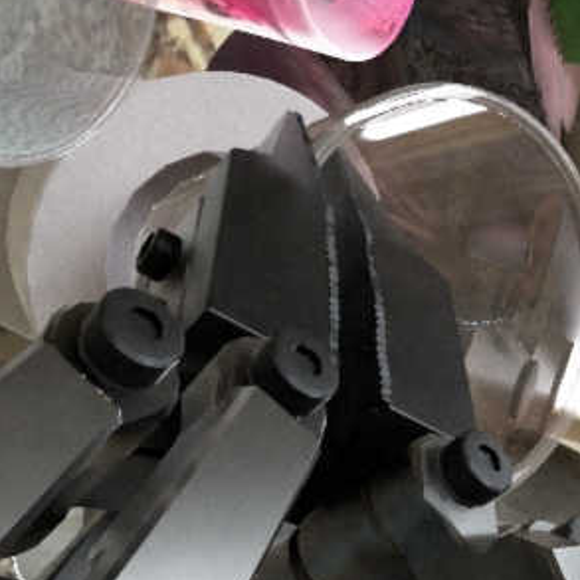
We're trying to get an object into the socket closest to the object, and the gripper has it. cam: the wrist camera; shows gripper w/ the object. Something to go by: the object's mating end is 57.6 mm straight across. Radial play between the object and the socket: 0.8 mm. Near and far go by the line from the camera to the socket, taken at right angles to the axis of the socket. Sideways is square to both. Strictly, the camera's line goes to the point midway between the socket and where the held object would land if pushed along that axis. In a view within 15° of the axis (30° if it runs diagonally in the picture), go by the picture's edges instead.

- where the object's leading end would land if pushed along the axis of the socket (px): (220, 269)
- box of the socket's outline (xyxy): [104, 151, 324, 377]
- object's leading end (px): (225, 272)
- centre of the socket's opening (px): (219, 267)
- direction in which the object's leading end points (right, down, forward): [-0.38, 0.00, 0.93]
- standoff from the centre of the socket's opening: 4.4 mm
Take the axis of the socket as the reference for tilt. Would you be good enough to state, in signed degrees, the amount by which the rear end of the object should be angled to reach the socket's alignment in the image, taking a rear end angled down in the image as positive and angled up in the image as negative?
+6.9°
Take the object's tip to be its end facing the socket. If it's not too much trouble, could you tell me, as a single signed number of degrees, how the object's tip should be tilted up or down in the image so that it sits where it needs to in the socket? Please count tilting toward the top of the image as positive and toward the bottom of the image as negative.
+6.9°
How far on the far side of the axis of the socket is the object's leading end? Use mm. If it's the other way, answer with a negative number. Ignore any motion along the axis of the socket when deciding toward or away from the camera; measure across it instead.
0.4
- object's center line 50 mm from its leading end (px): (322, 287)
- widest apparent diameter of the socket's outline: 232 px
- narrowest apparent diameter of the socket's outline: 212 px
